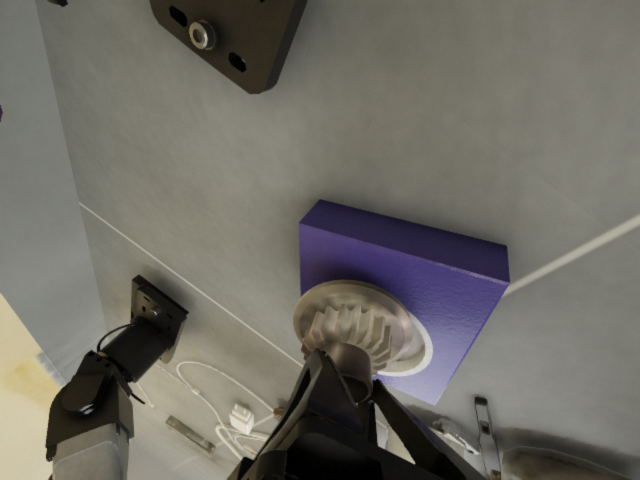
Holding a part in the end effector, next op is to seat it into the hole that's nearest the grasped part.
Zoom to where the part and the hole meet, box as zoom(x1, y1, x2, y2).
zoom(230, 150, 510, 430)
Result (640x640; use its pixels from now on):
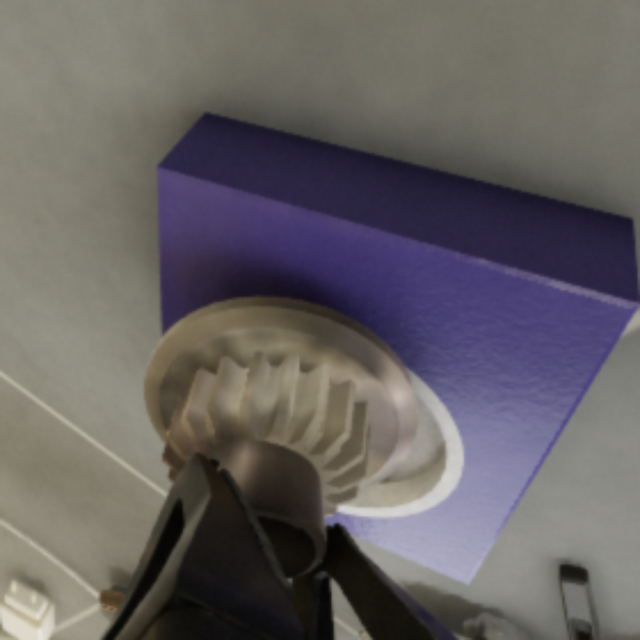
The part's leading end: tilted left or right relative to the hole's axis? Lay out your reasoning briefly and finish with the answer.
Leading end at [277, 398]
30 mm back along its center line: [265, 489]
If it were straight, that would be at [239, 486]
The difference has a component of 25.6 px right
At about 3.94 px/mm, that's 25.6 / 3.94 = 6.5 mm
Its back end leans asin(6.5 / 30) = 13° that way, so its leading end points left
So: Left
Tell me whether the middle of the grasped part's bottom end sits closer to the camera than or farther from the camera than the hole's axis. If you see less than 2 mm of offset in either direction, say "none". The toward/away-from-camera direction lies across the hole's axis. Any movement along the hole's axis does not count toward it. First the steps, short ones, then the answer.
Leading end at [277, 398], hole at [318, 426]
Gap along the axis ≈ 13.2 mm
Pushed straight in, it lands at [291, 366]
Its miss has a component of 44.2 px closer to the camera
Scale that way ≈ 1.9 px/mm
Offset = 44.2 / 1.9 = 23.3 mm
So: Closer
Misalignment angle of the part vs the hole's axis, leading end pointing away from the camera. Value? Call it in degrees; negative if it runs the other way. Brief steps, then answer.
If it were straight, the part would be seen about 55° from end-on
It's seen about 49° from end-on
Its back end leans 55 - 49 = 6° closer to the camera, so its leading end points farther from the camera
So: +6
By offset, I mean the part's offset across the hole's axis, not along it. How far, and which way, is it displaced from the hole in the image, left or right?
14.6 mm left
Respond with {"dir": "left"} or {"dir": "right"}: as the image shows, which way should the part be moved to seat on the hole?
{"dir": "right"}
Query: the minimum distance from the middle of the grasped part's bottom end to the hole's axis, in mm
27.5 mm
